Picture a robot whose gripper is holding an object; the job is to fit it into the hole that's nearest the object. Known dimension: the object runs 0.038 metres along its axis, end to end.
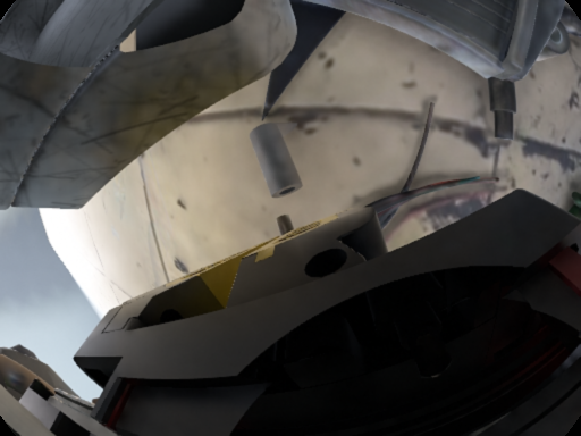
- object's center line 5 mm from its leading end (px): [285, 227]
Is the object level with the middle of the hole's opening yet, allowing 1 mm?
no
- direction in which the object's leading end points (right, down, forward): [-0.31, -0.90, 0.30]
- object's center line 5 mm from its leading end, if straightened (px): [286, 227]
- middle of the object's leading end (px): [282, 217]
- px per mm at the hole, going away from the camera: 0.5
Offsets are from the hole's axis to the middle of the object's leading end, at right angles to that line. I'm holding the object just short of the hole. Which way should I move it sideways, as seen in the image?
Right.
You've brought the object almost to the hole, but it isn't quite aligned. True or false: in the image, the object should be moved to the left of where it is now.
False
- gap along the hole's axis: 11 mm
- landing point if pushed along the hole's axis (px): [274, 196]
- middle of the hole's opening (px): [287, 191]
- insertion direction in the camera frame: [-0.36, -0.92, 0.14]
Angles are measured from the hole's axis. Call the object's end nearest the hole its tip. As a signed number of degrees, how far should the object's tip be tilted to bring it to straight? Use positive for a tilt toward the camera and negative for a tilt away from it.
+9°
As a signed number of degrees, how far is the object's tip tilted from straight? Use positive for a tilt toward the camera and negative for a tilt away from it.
-9°
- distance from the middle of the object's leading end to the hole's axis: 6 mm
